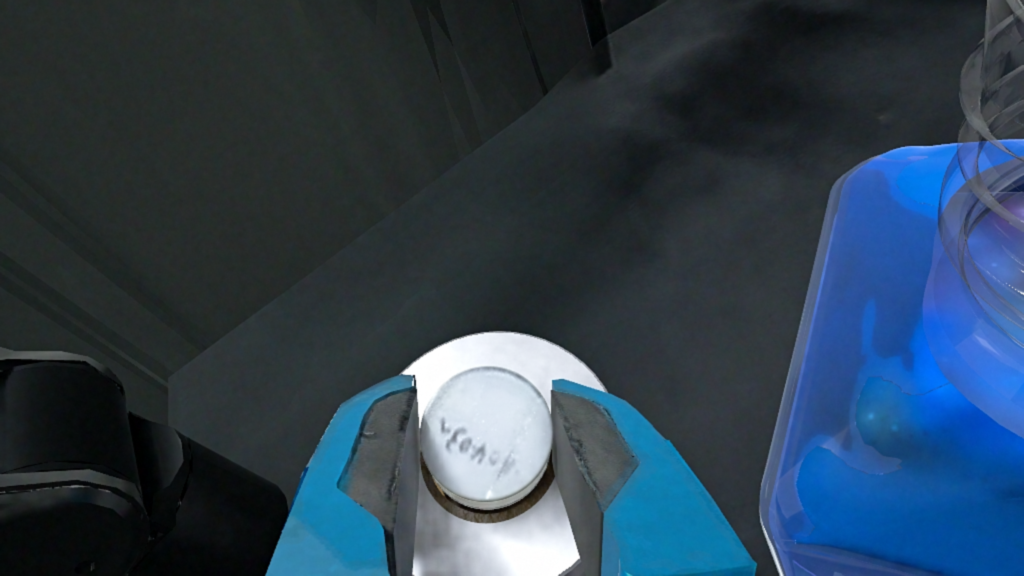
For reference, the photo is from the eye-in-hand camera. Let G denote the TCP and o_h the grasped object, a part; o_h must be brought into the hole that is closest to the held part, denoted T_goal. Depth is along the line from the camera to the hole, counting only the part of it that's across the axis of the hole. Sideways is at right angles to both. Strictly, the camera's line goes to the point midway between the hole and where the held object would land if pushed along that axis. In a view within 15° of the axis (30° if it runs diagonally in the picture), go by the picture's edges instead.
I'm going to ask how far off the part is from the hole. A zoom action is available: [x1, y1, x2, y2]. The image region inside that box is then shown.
[360, 330, 570, 540]
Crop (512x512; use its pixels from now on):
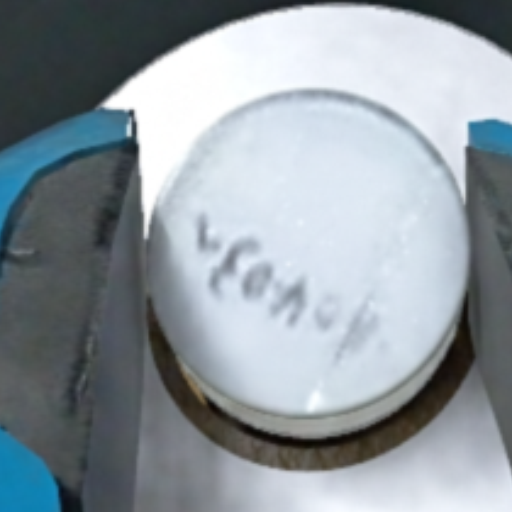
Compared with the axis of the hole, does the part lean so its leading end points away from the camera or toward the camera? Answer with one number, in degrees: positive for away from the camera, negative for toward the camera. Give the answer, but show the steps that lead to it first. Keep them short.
Leading end at (312, 274)
20 mm back along its center line: (308, 250)
If it were straight, that would be at (289, 221)
The difference has a component of 33.1 px toward the camera
At about 7.82 px/mm, that's 33.1 / 7.82 = 4.2 mm
Its rear end leans asin(4.2 / 20) = 12° that way, so its leading end points away from the camera
Answer: 12
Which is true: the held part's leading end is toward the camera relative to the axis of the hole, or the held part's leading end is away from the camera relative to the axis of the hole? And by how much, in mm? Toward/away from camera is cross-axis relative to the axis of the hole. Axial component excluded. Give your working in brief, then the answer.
Leading end at (312, 274), hole at (316, 287)
Gap along the axis ≈ 4.9 mm
Pushed straight in, it lands at (317, 286)
Its miss has a component of 0.7 px away from the camera
Scale that way ≈ 7.08 px/mm
Offset = 0.7 / 7.08 = 0.1 mm
Answer: 0.1 mm away
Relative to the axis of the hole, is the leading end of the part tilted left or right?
Left
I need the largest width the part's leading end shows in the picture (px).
314
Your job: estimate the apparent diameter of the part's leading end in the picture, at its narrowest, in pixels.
302
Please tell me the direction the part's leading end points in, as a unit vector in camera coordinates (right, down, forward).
[-0.02, 0.40, 0.92]
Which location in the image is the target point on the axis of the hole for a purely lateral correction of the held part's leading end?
(310, 276)
